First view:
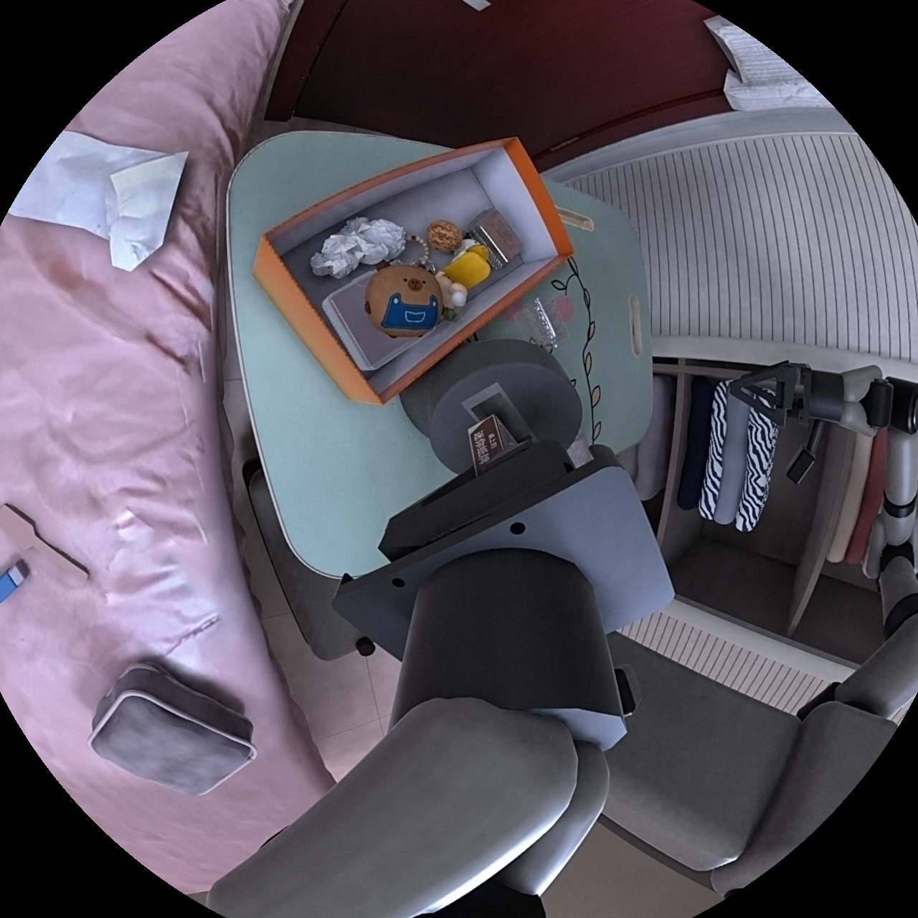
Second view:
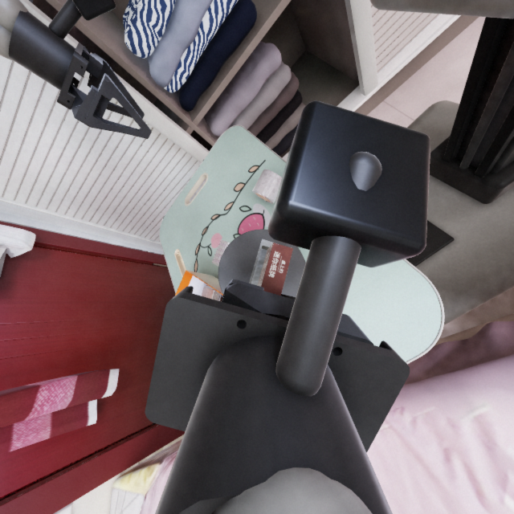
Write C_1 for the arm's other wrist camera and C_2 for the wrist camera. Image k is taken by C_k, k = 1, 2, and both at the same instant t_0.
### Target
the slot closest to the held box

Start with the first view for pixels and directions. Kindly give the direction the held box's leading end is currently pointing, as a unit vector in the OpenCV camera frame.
[-0.10, -0.68, 0.72]
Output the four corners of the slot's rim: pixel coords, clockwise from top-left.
[470, 408], [499, 392], [540, 450], [515, 463]
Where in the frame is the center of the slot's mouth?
[508, 430]
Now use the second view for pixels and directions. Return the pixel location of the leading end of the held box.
[268, 278]
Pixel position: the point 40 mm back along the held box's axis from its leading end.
[274, 278]
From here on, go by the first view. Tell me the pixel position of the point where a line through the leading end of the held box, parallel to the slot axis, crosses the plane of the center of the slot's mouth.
[499, 428]
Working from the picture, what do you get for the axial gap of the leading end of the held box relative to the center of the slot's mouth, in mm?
23 mm
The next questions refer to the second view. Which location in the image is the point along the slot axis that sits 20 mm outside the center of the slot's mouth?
[266, 272]
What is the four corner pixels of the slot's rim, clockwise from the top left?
[262, 245], [279, 250], [264, 301], [247, 296]
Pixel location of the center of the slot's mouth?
[263, 272]
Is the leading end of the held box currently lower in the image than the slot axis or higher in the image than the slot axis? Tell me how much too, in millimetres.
Lower, 7 mm
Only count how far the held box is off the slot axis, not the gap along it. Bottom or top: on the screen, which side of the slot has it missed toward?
bottom
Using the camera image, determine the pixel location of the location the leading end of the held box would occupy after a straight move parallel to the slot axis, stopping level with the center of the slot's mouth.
[265, 278]
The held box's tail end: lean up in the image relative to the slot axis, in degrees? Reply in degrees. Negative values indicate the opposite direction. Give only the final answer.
-1
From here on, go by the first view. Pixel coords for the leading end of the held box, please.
[505, 451]
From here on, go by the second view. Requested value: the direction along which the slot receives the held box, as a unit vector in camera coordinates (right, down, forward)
[-0.10, 0.12, 0.99]
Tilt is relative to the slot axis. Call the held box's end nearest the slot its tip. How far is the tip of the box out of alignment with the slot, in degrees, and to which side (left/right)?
2 degrees, right
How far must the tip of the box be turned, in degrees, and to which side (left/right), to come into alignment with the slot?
2 degrees, left
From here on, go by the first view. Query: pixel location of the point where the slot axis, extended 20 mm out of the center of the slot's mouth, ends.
[514, 451]
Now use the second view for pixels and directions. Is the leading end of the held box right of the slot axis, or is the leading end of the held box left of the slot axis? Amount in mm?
Right, 2 mm
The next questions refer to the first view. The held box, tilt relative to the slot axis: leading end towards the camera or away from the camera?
Away
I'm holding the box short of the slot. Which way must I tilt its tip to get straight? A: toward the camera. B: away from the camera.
A
